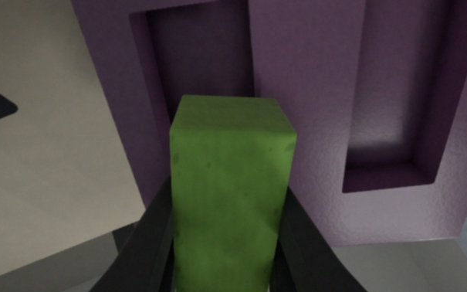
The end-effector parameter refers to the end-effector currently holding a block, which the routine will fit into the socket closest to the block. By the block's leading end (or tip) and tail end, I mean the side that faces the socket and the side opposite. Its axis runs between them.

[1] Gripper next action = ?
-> Tilt the block's tail end 4° left, pivoting on its leading end. Twist it 10° counterclockwise, as seen from its tail end. Move the block 9 mm left and 18 mm toward the camera. Then guide it straight in.

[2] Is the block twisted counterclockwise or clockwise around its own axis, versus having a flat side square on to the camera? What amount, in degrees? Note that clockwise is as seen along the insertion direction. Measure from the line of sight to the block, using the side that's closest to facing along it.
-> Clockwise, 5°
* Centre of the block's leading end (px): x=223, y=184
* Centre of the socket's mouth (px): x=205, y=122
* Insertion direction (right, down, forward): [-0.01, -0.54, 0.84]
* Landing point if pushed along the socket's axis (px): x=224, y=173
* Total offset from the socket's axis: 20 mm
